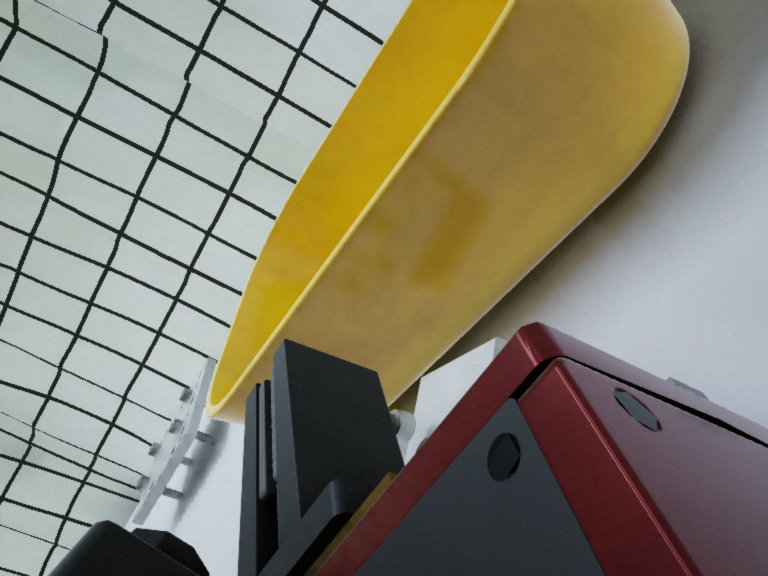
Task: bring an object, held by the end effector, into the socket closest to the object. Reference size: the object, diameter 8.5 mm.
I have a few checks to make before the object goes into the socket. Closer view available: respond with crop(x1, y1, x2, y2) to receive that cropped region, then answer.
crop(360, 390, 470, 500)
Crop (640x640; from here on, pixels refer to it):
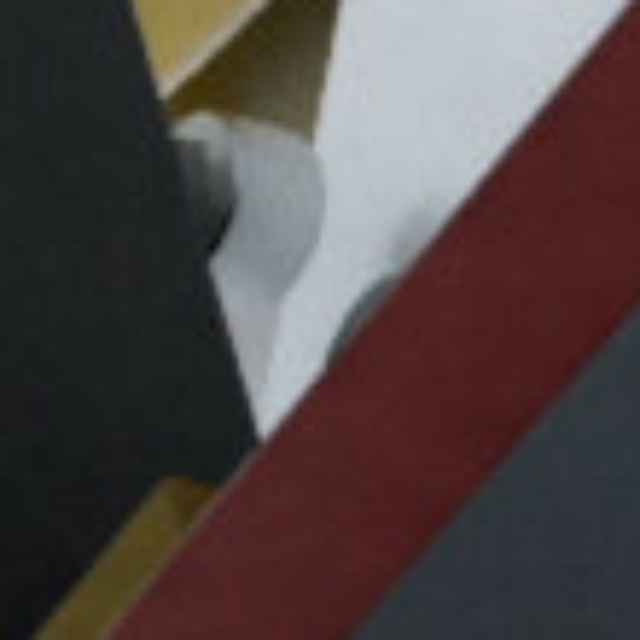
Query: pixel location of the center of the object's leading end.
(279, 221)
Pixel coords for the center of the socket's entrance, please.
(371, 372)
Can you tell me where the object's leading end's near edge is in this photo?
(324, 238)
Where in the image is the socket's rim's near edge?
(418, 394)
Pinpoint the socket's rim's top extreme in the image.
(411, 273)
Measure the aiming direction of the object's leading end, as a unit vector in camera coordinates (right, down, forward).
[0.83, 0.35, 0.44]
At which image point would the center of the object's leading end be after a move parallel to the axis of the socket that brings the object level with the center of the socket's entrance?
(391, 270)
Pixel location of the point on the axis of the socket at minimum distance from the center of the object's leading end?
(256, 323)
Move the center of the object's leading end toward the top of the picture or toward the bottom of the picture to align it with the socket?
down
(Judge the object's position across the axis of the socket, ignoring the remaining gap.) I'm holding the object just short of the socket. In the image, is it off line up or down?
up
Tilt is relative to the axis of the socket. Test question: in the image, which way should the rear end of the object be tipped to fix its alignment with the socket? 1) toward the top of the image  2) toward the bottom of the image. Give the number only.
1
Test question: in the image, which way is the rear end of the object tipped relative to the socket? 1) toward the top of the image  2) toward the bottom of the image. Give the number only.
2
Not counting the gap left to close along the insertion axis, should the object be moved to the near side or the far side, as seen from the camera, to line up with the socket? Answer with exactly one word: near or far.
near
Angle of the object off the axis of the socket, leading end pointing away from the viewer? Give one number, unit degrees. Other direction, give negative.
7
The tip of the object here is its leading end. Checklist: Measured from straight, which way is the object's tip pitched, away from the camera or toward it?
The tip is pitched 7° away from the camera.
